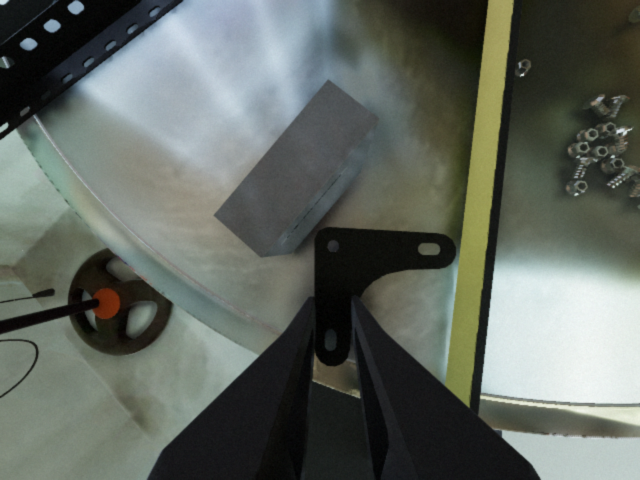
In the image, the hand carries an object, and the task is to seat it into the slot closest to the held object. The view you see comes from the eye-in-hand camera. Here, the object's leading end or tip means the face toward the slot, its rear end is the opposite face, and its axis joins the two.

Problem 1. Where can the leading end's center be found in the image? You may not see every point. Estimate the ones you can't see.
(318, 230)
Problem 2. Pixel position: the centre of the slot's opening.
(313, 206)
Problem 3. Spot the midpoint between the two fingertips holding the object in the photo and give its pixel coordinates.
(333, 304)
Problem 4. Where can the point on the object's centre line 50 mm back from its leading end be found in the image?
(383, 299)
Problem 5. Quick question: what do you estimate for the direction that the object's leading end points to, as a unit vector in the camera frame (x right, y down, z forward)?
[-0.68, -0.73, 0.05]
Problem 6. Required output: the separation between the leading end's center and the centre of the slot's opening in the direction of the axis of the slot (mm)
10.9 mm
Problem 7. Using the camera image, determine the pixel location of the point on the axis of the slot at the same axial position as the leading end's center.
(329, 218)
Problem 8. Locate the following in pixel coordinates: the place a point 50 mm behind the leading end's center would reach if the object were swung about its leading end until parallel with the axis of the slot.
(391, 292)
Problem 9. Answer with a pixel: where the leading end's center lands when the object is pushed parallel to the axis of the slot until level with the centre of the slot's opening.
(303, 217)
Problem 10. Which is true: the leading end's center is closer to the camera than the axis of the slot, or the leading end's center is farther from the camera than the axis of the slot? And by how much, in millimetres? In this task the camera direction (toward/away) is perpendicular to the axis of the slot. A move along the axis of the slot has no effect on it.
Can't tell exactly from this view: probably between 7.0 mm closer and 5.0 mm farther. I'd look again from closer, or from another side.
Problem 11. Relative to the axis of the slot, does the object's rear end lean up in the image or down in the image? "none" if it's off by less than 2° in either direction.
Down
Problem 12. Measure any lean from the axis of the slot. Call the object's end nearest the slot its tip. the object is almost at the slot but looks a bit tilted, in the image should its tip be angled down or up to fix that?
its tip should be angled down.
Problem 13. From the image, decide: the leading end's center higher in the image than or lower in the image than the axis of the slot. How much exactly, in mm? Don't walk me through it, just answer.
Lower, 8.5 mm
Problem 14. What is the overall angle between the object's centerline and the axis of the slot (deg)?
7°
